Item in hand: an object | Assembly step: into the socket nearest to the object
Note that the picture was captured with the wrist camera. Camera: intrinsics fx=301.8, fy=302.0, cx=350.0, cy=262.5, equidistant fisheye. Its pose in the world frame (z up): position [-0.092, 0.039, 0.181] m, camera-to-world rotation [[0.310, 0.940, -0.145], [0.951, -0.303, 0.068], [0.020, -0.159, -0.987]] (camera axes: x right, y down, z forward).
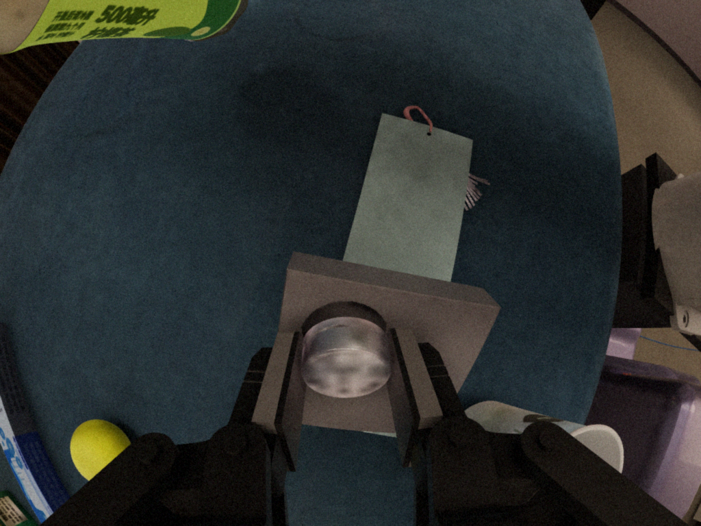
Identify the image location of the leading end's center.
[345, 346]
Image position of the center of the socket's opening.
[344, 340]
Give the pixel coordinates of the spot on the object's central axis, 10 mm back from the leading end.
[346, 371]
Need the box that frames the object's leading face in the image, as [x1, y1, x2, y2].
[302, 316, 388, 370]
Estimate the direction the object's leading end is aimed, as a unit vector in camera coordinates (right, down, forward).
[-0.03, -0.57, 0.82]
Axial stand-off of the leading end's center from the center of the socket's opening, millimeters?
4.0 mm
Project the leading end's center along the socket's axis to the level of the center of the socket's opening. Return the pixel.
[345, 339]
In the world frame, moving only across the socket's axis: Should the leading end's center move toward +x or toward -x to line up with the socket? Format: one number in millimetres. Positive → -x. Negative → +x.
-0.4
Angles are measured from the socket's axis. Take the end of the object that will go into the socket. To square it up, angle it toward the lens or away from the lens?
Away from the lens
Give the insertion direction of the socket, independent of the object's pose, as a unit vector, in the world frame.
[-0.49, 0.13, -0.86]
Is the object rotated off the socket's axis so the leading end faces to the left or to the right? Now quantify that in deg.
1.1 deg right
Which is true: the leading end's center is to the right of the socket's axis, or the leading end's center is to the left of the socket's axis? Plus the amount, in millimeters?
0.2 mm right
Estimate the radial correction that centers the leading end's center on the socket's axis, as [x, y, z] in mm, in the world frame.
[0.4, -0.3, -0.3]
